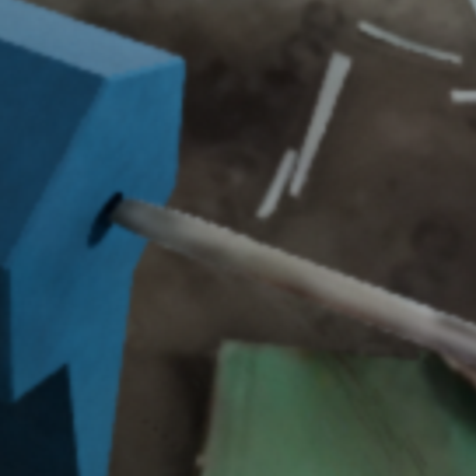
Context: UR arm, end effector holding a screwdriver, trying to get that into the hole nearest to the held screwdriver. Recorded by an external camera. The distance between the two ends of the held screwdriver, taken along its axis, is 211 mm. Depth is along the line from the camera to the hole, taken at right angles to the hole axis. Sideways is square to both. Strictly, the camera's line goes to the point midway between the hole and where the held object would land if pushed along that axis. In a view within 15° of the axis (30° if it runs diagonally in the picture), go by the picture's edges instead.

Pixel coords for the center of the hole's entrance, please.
(105, 219)

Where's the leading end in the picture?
(116, 208)

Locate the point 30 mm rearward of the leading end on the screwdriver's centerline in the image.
(365, 302)

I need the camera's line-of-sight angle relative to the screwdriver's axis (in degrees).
65 degrees

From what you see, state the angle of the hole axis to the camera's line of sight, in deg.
70 degrees

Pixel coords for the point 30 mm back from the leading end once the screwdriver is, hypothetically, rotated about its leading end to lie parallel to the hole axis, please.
(369, 306)

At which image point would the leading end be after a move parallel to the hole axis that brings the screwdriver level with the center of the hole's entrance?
(94, 199)

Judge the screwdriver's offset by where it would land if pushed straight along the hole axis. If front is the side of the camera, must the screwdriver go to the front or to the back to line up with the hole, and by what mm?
To the back, 6 mm.

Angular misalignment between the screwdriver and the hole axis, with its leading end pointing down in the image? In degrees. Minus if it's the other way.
0
